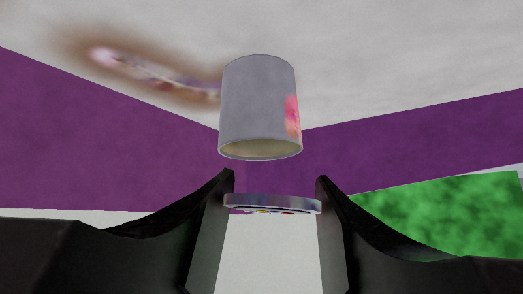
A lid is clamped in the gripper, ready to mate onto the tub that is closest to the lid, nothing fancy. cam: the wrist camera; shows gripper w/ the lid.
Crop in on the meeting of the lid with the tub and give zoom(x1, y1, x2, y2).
zoom(190, 80, 360, 250)
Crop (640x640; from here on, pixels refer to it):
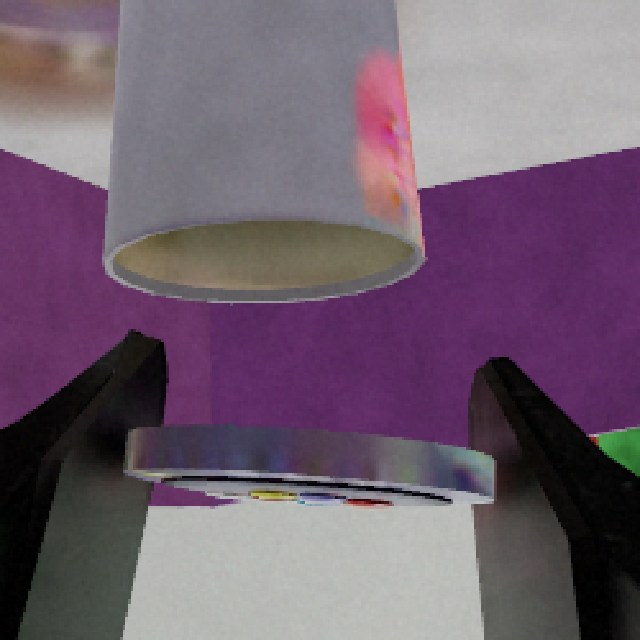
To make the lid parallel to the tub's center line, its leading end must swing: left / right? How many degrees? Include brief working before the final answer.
Leading end at (308, 450)
10 mm back along its center line: (303, 529)
If it were straight, that would be at (311, 529)
The difference has a component of 7.7 px left
At about 7.81 px/mm, that's 7.7 / 7.81 = 1.0 mm
Its tail end leans asin(1.0 / 10) = 6° that way, so its leading end points right
=> left, 6 deg
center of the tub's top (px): (264, 267)
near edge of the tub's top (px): (261, 237)
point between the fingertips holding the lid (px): (314, 340)
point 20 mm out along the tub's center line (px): (268, 414)
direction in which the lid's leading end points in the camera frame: [0.07, -0.96, 0.28]
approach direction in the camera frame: [-0.02, -0.96, 0.27]
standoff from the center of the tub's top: 24.8 mm
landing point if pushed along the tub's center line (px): (301, 266)
